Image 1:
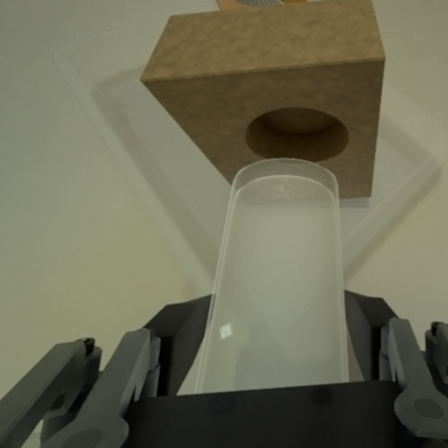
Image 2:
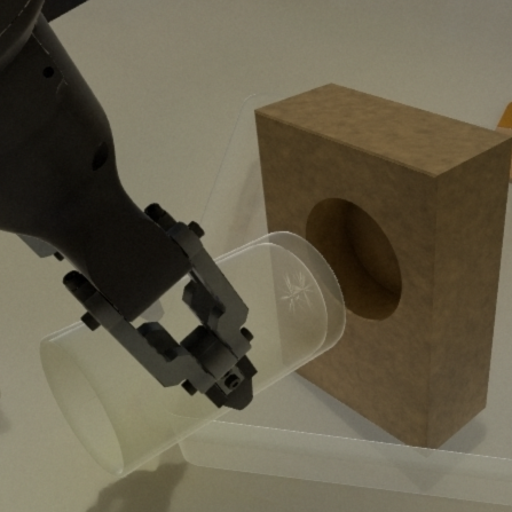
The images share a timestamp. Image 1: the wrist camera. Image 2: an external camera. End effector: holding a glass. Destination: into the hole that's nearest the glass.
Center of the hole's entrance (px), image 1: (298, 141)
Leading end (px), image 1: (287, 181)
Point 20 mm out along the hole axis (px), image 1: (297, 168)
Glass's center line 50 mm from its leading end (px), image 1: (281, 270)
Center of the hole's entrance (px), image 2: (351, 261)
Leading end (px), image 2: (304, 288)
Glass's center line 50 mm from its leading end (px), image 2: (221, 333)
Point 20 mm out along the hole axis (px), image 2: (321, 278)
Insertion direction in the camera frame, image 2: [0.70, -0.43, 0.58]
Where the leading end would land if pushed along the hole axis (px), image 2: (340, 268)
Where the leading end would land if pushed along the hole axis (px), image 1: (288, 147)

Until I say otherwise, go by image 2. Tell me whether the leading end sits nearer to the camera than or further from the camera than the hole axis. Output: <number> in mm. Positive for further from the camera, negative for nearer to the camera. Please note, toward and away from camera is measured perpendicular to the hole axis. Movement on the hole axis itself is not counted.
10

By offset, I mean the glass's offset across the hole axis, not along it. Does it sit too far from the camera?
Yes.

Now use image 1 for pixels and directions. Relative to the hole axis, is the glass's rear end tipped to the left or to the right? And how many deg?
Left, 1°

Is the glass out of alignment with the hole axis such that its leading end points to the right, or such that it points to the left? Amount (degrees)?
Right, 1°
